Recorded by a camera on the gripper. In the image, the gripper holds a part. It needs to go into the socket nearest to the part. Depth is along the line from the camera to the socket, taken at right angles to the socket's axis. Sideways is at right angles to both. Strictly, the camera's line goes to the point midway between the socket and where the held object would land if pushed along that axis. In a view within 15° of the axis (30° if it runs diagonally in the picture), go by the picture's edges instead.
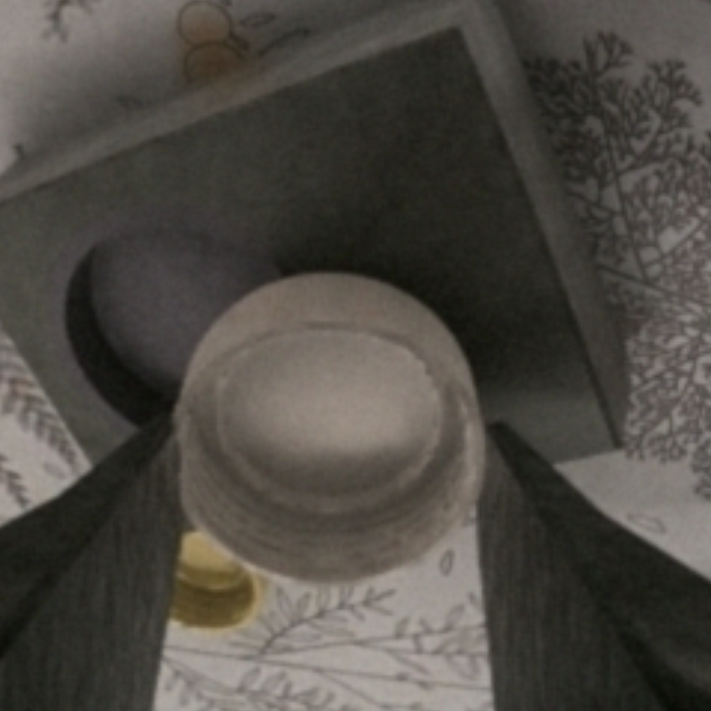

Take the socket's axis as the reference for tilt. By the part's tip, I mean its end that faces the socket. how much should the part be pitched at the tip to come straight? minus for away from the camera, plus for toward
+12.2°
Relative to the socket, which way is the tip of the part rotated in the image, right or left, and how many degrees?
Left, 8.6 degrees
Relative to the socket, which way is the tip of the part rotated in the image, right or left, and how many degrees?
Left, 8.6 degrees
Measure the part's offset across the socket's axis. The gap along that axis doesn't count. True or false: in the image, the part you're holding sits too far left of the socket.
False
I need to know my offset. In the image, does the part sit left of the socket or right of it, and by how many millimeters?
Right of it, 22 mm
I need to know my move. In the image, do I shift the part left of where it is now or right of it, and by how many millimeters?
Left of it, 22 mm
